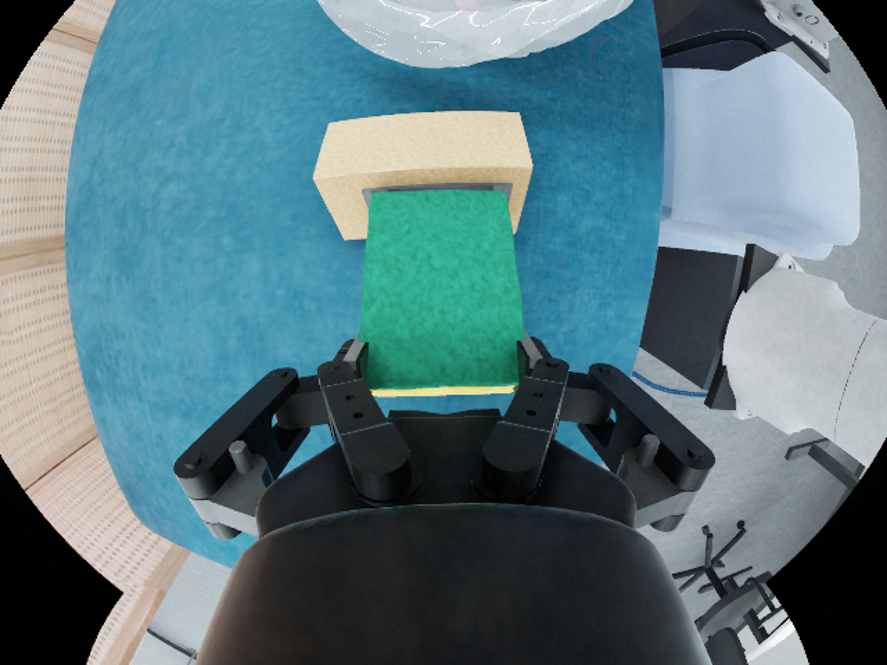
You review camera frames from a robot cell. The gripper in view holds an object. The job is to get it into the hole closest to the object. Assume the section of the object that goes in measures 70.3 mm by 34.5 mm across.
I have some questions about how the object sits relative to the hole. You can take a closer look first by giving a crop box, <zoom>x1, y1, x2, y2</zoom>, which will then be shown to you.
<zoom>280, 130, 590, 440</zoom>
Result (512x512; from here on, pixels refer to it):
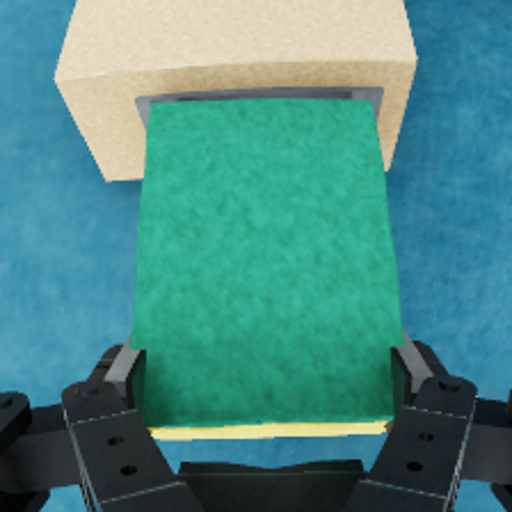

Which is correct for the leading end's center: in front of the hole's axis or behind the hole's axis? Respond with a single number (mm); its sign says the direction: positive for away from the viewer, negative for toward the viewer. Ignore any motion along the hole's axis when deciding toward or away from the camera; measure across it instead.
-7.4

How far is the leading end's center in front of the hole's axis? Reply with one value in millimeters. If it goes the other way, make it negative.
7.4

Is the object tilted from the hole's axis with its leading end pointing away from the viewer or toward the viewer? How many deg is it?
0 degrees

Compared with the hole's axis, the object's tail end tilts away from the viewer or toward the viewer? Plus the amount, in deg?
0 degrees

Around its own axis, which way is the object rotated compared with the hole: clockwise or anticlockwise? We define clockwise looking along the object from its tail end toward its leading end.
Clockwise

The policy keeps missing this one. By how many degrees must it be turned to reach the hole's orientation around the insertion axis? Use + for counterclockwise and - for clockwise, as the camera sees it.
3°
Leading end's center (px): [260, 128]
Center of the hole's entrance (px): [260, 126]
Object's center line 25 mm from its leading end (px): [262, 190]
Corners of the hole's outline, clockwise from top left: [147, 99], [370, 90], [358, 155], [168, 161]
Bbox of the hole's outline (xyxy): [147, 90, 370, 161]
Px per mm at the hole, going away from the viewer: 1.7
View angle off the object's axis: 51 degrees
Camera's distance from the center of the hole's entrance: 20.1 cm
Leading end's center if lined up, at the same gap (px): [261, 141]
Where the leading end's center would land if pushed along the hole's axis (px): [260, 113]
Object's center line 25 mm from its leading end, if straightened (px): [261, 190]
